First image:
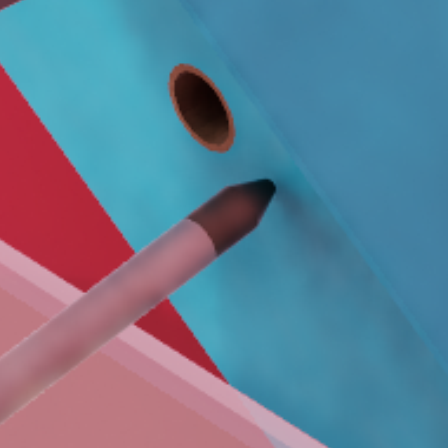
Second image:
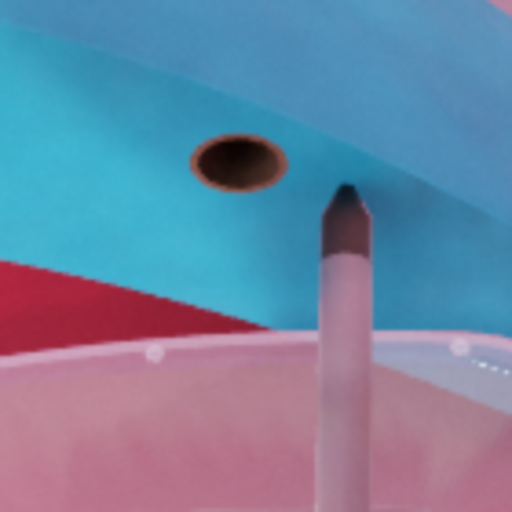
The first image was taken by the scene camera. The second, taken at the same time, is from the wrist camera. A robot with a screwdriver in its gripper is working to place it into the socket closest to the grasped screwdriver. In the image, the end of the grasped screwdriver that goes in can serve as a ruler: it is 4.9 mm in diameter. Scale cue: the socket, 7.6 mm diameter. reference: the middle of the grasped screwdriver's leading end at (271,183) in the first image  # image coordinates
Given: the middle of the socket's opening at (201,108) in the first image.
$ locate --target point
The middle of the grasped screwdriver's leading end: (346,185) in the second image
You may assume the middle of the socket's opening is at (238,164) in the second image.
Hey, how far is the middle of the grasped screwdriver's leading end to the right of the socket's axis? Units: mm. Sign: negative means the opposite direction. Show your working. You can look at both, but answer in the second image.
Leading end at (346,185), socket at (238,164)
Gap along the axis ≈ 0.6 mm
Pushed straight in, it lands at (346,181)
Its miss has a component of 109.1 px to the right
Scale that way ≈ 10.79 px/mm
Offset = 109.1 / 10.79 = 10.1 mm
Answer: +10.1
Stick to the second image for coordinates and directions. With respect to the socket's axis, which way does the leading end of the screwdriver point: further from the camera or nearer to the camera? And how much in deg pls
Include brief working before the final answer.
Leading end at (346,185)
30 mm back along its center line: (343,472)
If it were straight, that would be at (341,459)
The difference has a component of 16.3 px further from the camera
At about 4.35 px/mm, that's 16.3 / 4.35 = 3.7 mm
Its tail end leans asin(3.7 / 30) = 7° that way, so its leading end points nearer to the camera
Answer: nearer, 7°
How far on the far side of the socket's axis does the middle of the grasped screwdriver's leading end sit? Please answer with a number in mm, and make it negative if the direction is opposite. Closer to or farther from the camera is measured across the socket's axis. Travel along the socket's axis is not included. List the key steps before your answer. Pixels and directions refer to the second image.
The second image: leading end at (346,185), socket at (238,164)
The first image: leading end at (271,183), socket at (201,108)
Let g be the gap along the axis, d the offset away from the second image's camera, and s the offset to the right in the second image
s ≈ 10.1 mm
In the second image it looks 1.4 mm out along the axis: 0.75 g + 0.66 d - 0.05 s = 1.4
In the first image it looks 9.2 mm across the axis (down is positive): 0.64 d + 0.77 s = 9.2
Solving: g = 0.6 mm, d = 2.2 mm
Answer: +2.2
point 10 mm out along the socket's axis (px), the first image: (120,158)
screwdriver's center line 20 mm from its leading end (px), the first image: (111,306)
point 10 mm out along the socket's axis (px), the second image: (231,244)
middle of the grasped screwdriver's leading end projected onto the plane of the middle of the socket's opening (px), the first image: (276,180)
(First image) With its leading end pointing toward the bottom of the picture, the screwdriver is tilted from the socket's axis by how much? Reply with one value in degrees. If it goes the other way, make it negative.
-5
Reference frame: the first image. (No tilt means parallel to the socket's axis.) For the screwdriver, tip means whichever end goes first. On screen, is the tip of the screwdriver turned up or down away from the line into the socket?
up
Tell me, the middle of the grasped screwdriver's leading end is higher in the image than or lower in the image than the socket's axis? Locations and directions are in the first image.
lower
